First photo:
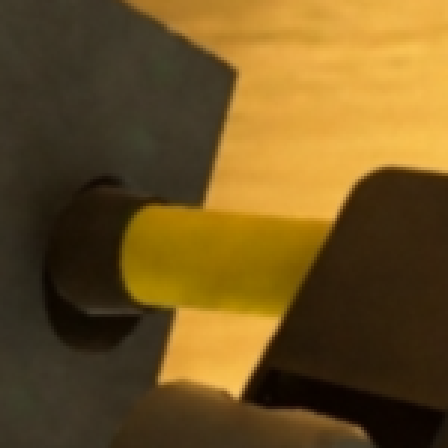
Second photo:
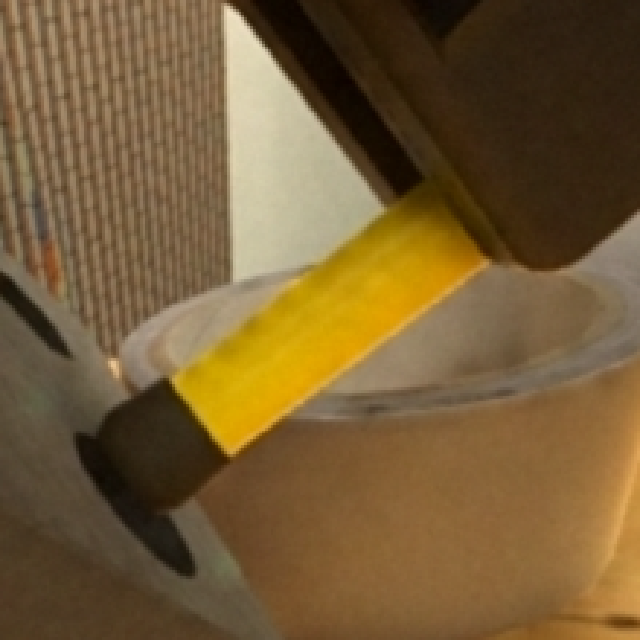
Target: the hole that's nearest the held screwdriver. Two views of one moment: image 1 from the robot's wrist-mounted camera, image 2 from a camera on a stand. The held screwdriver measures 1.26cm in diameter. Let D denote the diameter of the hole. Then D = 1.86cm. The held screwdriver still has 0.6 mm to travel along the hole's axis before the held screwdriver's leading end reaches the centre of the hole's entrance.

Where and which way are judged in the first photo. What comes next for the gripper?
Tilt the held screwdriver's tail end 5° toward the bottom of the picture, pivoting on its leading end. Move the held screwdriver 4.4 mm to the far side. Then guide it straight in.
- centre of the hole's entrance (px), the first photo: (103, 264)
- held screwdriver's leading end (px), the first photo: (83, 248)
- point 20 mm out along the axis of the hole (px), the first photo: (261, 298)
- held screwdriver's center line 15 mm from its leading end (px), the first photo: (201, 258)
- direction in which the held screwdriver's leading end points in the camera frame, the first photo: [-0.78, 0.04, 0.63]
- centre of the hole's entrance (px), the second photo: (136, 503)
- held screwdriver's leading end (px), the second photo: (127, 472)
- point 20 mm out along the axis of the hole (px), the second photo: (311, 363)
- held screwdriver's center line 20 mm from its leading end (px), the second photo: (297, 342)
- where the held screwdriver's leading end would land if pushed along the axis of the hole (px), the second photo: (123, 476)
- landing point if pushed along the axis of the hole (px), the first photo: (79, 247)
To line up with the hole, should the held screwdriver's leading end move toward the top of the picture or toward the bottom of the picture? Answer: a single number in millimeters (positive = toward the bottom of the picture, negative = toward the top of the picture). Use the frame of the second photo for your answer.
3.0
